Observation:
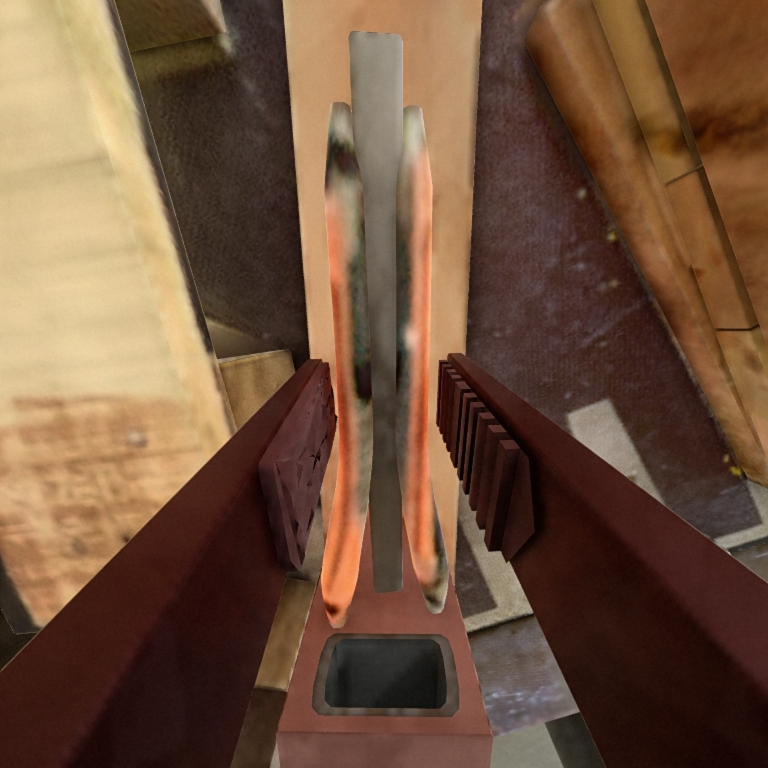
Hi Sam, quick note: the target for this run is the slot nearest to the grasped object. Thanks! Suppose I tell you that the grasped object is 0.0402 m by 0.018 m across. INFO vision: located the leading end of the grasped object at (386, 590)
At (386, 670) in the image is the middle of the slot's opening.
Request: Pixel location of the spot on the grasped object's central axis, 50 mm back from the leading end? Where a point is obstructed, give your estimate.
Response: (383, 463)
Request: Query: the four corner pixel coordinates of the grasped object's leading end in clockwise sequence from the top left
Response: (332, 572), (432, 560), (448, 612), (327, 629)
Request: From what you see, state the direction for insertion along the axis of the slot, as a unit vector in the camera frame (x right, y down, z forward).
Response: [0.01, 0.98, 0.21]
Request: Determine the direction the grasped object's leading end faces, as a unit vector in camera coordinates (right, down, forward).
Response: [0.02, 0.96, 0.29]
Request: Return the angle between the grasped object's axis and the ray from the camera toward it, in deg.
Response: 35 degrees
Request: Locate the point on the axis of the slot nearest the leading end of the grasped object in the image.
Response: (385, 602)
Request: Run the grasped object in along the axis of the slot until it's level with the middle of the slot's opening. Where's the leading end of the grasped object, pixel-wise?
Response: (386, 656)
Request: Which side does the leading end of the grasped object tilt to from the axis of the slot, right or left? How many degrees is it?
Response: 0 degrees
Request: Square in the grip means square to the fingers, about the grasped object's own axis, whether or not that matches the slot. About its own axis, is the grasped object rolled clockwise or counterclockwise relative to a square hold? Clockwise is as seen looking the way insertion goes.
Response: counterclockwise
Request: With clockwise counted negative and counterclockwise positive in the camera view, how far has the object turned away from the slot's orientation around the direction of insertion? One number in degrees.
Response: +7°
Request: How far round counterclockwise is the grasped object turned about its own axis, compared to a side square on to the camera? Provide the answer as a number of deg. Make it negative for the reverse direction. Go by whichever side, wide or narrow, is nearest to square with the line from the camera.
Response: 6
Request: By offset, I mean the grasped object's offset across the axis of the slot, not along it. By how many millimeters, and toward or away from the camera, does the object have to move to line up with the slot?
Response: 4.0 mm toward the camera.
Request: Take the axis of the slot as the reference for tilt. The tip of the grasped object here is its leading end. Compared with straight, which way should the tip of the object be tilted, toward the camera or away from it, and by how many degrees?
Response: Toward the camera, 5°
